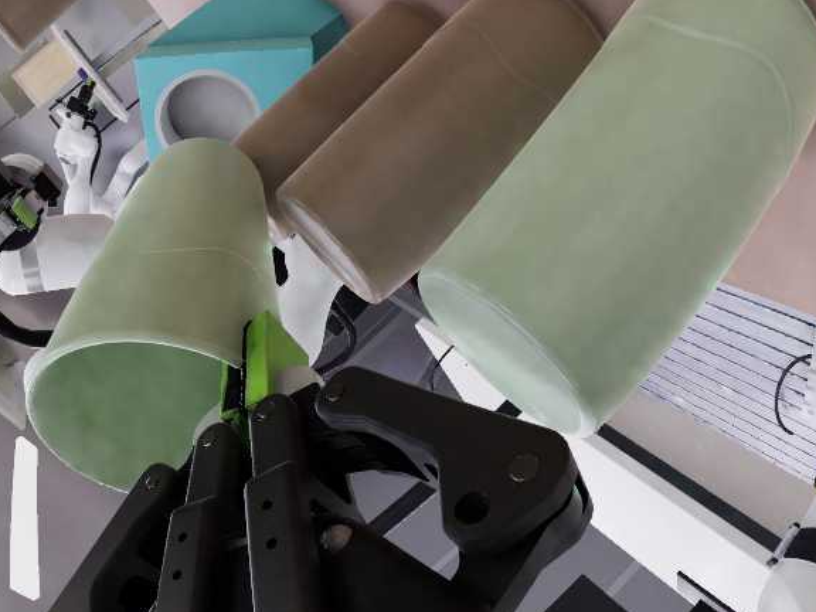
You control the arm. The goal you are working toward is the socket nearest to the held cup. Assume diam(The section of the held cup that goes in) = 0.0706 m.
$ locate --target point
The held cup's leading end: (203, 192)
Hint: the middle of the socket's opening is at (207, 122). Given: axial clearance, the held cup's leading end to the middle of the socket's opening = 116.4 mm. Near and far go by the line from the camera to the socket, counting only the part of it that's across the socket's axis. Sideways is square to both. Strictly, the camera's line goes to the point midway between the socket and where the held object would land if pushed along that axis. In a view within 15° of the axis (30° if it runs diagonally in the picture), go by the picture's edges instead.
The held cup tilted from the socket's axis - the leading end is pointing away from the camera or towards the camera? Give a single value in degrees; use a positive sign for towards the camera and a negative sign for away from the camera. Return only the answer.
2
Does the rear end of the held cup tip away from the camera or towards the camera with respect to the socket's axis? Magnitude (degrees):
Away, 2°
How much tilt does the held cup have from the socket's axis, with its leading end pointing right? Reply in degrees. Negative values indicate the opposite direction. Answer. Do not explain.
-2
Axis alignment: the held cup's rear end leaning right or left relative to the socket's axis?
Right
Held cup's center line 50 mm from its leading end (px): (192, 243)
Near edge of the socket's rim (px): (222, 77)
